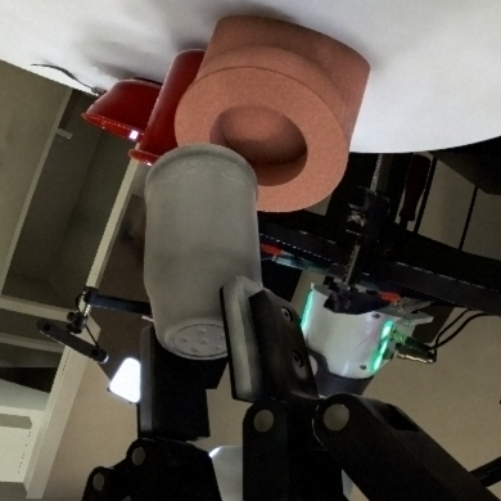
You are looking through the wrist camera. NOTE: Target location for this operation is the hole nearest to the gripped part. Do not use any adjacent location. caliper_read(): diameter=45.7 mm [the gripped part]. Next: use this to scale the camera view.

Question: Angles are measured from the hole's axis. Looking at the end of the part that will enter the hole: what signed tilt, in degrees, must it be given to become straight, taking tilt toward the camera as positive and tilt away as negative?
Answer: 12°
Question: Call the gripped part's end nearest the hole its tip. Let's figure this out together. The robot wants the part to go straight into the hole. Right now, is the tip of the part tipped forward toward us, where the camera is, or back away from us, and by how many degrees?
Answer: Back away from us, 12 degrees.
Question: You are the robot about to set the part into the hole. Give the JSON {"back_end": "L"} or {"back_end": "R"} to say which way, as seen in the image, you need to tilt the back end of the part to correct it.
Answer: {"back_end": "L"}
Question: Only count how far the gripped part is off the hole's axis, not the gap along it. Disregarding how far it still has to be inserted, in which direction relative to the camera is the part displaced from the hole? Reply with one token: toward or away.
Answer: toward
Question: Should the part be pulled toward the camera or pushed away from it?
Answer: pushed
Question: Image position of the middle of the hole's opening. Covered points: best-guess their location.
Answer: (257, 147)
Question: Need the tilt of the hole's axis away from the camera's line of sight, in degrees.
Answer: 41
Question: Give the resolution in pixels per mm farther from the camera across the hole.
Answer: 1.6
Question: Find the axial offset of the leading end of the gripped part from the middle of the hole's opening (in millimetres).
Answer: 42.5
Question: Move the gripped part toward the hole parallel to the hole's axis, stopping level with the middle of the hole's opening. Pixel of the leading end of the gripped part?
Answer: (233, 129)
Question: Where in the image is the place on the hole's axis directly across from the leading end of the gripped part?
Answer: (229, 208)
